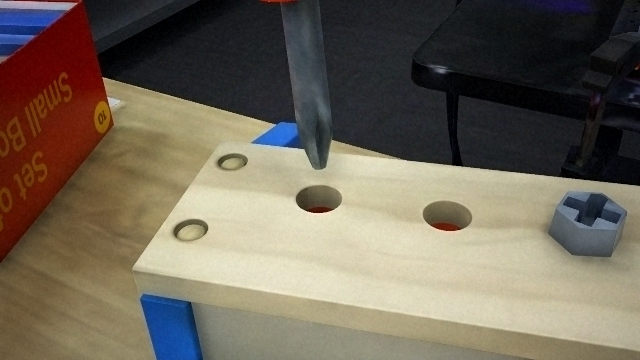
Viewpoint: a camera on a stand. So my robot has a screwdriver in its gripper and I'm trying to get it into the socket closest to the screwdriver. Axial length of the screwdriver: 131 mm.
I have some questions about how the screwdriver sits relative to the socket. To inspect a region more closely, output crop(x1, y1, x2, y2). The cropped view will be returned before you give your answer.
crop(200, 50, 410, 260)
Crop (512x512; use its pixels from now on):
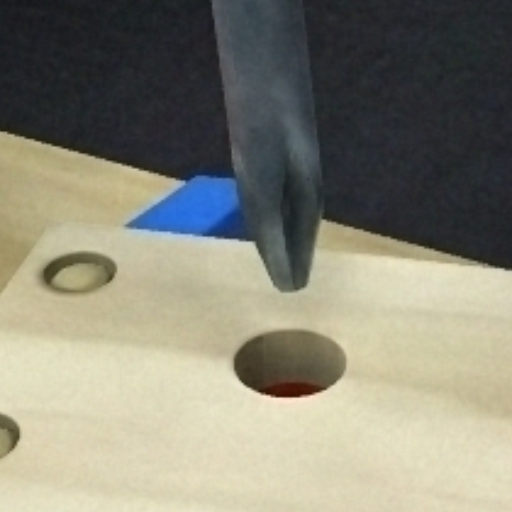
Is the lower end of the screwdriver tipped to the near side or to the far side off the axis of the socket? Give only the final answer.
near side
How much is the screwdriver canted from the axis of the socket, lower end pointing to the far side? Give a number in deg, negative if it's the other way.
-8
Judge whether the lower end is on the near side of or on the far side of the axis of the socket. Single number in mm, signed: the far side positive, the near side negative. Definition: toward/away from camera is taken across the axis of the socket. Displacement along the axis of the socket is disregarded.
-2.6
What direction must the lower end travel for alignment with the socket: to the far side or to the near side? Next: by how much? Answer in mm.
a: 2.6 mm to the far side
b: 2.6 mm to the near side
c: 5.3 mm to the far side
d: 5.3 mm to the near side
a
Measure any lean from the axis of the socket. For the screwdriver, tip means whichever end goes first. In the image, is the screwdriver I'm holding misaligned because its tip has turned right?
Yes
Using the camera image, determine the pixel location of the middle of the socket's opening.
(290, 361)
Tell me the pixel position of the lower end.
(291, 287)
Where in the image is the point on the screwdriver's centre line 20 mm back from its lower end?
(273, 137)
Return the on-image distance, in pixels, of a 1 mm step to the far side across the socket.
4.6
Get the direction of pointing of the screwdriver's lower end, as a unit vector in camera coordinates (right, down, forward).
[0.11, 0.88, 0.46]
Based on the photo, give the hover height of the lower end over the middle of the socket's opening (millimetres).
13.6
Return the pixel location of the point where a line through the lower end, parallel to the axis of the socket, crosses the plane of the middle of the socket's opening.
(294, 373)
